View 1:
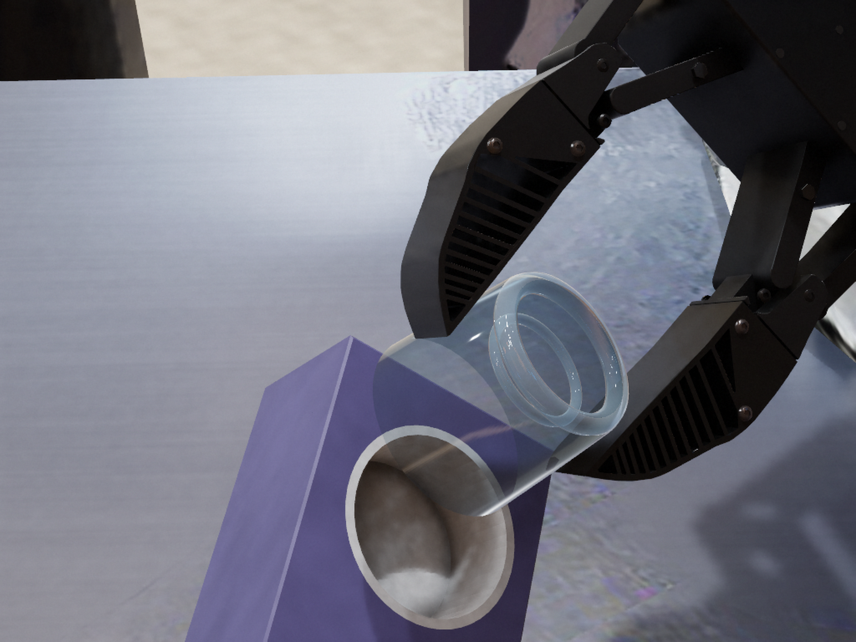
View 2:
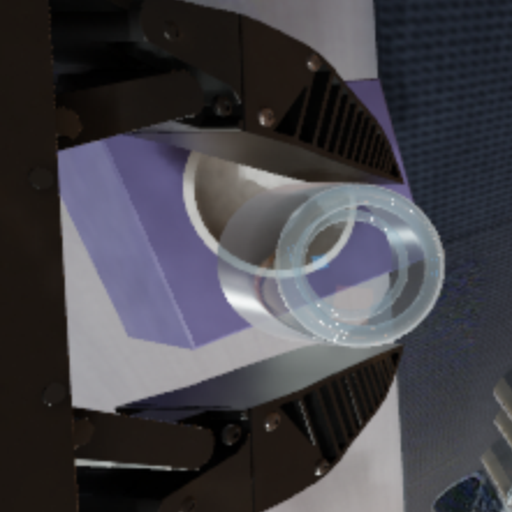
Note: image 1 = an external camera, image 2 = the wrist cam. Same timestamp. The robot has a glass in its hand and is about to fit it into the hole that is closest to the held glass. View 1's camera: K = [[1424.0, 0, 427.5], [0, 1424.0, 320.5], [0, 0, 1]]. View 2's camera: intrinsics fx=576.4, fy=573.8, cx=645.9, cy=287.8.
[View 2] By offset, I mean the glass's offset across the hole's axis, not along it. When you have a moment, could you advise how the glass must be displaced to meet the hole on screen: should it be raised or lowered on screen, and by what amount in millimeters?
Raised, 21.9 mm
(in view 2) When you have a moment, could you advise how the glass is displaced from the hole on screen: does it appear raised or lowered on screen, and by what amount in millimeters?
Lowered, 21.9 mm
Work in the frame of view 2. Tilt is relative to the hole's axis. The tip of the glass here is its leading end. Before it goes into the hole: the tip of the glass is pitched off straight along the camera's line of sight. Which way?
Away from the lens
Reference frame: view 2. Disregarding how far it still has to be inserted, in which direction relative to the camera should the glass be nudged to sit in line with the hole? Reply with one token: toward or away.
away
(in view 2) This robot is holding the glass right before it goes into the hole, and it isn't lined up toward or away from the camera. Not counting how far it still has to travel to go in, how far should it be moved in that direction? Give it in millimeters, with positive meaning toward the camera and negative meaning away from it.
-6.8 mm
